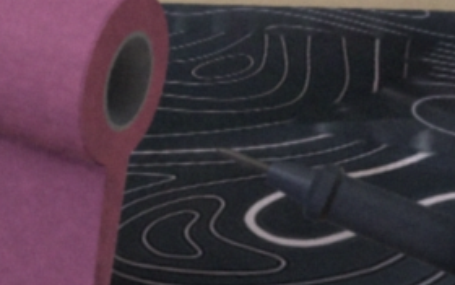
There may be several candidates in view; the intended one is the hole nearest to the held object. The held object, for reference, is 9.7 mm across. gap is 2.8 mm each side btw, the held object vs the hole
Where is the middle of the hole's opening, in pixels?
(130, 82)
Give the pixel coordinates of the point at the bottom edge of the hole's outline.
(118, 126)
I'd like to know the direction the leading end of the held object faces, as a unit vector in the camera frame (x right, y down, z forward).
[-0.87, -0.39, 0.30]
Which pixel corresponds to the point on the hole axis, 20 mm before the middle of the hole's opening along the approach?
(240, 111)
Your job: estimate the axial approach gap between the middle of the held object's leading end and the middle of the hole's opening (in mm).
16.3 mm
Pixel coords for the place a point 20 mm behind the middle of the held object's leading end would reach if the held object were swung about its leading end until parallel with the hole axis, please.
(333, 182)
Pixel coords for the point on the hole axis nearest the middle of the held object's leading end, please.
(218, 105)
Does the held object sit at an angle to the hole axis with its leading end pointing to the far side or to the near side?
Near side
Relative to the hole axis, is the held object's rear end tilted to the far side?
Yes
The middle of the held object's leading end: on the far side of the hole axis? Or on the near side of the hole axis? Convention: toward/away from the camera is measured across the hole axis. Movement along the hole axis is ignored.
Far side
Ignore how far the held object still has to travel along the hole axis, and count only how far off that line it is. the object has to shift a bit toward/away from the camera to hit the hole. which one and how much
toward, 4.6 mm
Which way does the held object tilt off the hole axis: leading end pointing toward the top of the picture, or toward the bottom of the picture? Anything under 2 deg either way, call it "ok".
Up
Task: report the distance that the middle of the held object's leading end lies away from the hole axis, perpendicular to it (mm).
8.2 mm
